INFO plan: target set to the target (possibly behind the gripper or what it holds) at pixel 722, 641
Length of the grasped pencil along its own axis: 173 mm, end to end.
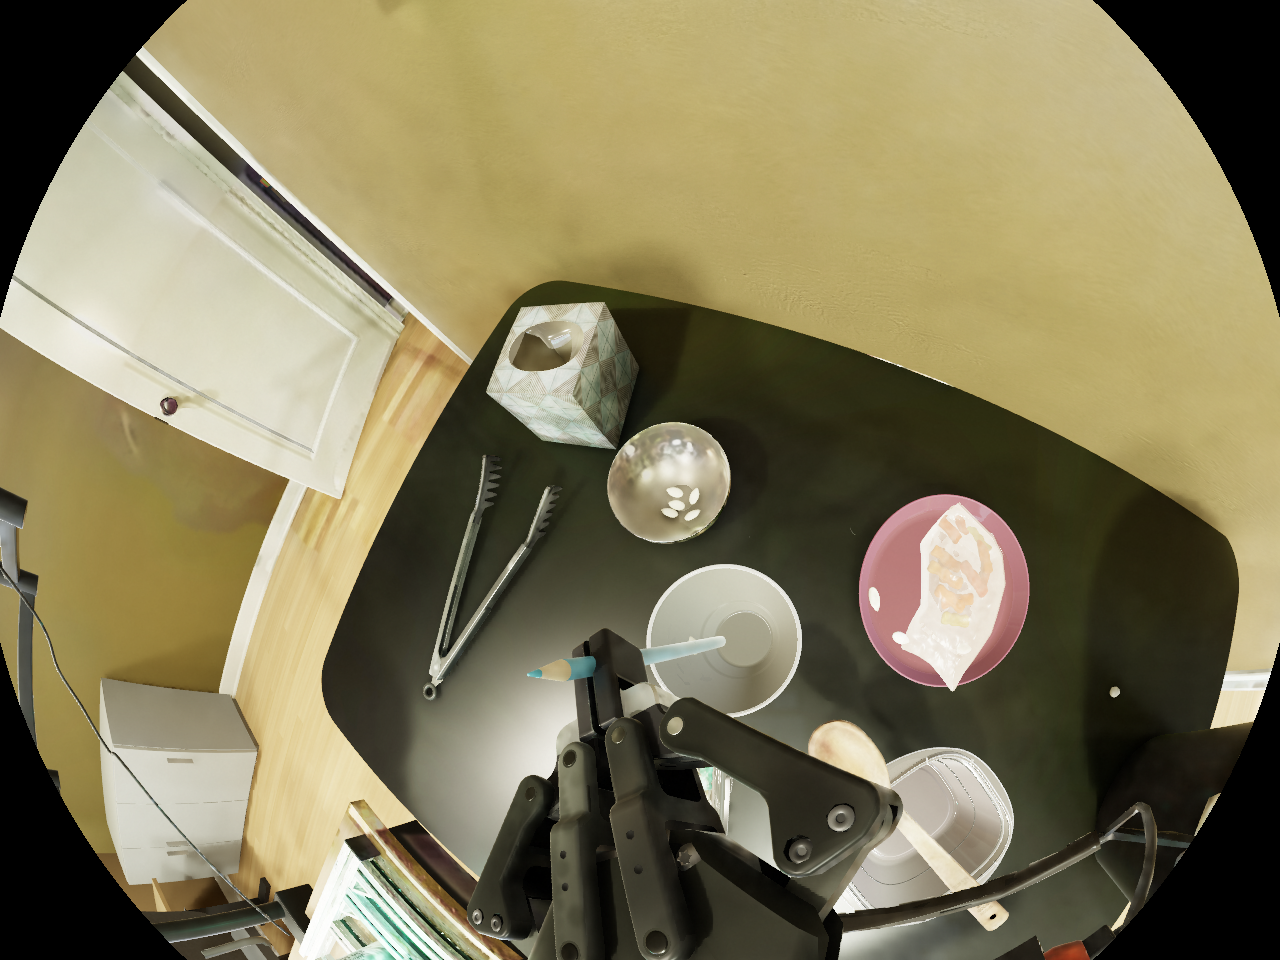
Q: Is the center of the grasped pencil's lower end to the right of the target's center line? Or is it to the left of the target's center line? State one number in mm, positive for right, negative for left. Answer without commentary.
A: 0
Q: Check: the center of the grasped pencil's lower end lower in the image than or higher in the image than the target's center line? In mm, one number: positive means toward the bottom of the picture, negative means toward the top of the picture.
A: 0
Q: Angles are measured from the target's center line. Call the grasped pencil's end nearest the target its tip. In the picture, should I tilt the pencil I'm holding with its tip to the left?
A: Yes
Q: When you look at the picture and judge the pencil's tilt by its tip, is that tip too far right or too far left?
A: The tip is too far right.
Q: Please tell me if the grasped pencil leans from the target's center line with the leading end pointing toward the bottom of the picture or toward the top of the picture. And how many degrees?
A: Up, 2.8°
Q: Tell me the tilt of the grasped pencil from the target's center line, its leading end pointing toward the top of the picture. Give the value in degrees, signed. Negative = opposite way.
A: 2.8
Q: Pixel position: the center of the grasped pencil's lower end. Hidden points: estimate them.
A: (721, 641)
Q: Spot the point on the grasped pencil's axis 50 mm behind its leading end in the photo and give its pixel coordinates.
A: (691, 647)
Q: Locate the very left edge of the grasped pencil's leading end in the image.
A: (715, 641)
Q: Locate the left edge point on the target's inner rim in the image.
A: (649, 642)
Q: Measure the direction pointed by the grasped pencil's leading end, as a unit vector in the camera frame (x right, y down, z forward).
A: [0.46, 0.26, 0.85]
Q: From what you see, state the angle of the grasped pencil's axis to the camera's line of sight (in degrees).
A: 17.4°
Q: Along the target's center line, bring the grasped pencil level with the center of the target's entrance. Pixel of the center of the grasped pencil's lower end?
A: (722, 641)
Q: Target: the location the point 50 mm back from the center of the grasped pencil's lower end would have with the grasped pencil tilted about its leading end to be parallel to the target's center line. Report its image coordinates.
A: (707, 642)
